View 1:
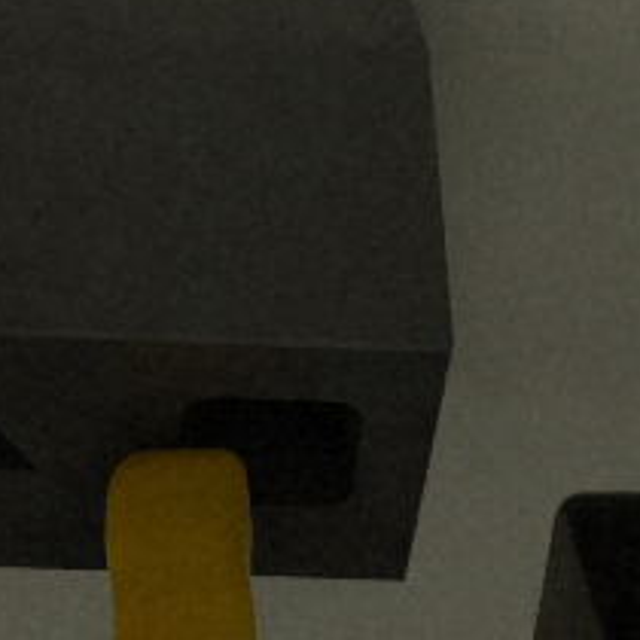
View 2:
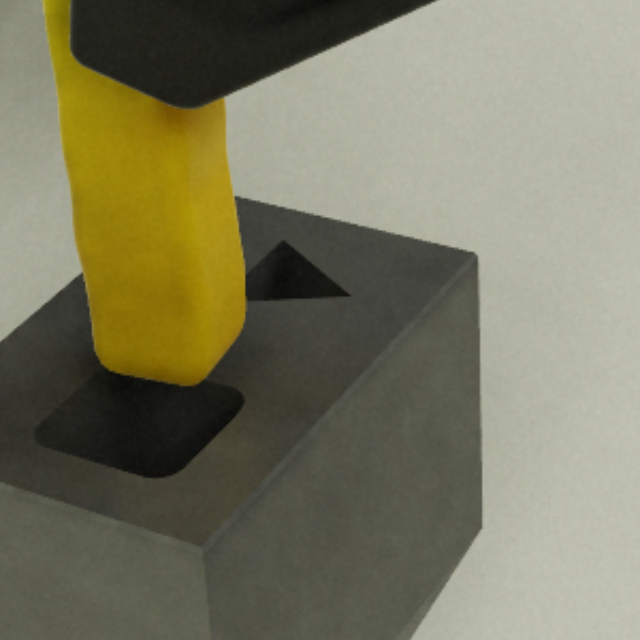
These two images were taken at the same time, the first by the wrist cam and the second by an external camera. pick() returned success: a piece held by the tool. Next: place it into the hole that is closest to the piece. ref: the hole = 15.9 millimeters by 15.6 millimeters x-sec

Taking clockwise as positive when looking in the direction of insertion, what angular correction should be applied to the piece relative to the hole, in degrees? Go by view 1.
7.1°

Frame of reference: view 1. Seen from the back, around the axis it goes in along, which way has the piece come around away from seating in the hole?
Counterclockwise

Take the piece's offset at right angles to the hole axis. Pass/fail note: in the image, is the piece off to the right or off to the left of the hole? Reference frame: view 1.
Off to the left

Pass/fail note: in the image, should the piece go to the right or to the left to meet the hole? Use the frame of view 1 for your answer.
To the right
